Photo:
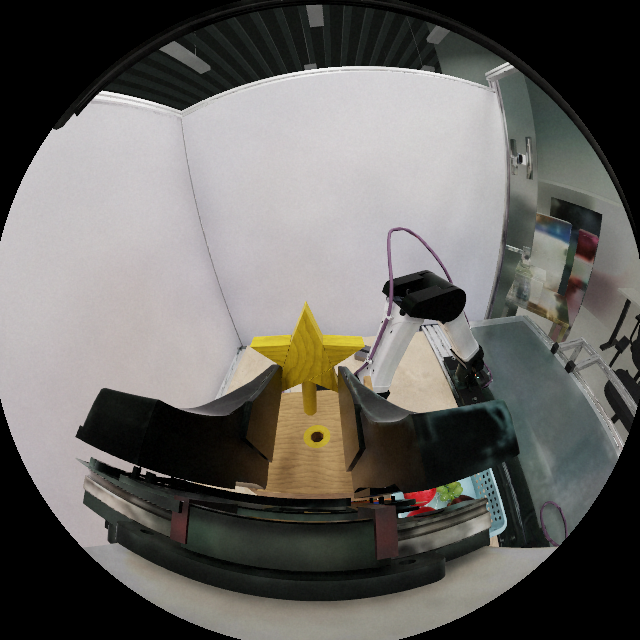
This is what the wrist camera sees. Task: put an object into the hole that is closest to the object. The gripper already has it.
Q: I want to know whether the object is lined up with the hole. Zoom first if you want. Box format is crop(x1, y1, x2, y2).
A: crop(270, 360, 370, 460)
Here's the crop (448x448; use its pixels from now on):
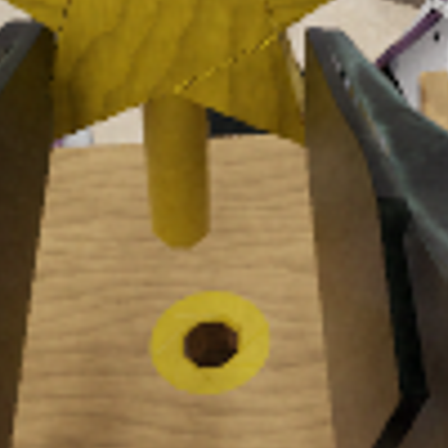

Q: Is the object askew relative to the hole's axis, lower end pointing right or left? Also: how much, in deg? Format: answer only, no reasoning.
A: 8° left

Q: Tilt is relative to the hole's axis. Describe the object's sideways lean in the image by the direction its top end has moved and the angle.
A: Right, 8°

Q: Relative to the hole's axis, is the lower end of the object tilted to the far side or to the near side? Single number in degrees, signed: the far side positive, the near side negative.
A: -1

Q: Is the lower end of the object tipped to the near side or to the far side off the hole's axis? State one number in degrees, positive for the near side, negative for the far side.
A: 1

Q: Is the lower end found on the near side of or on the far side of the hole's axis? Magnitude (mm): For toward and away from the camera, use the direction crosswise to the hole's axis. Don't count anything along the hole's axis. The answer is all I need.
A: 4 mm to the far side

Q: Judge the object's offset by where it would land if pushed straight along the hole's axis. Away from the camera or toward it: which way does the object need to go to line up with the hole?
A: toward
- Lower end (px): (181, 232)
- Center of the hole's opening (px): (210, 341)
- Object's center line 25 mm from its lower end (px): (176, 138)
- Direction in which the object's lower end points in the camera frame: [0.01, 0.87, 0.49]
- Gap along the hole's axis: 34 mm
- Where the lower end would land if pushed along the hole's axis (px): (209, 322)
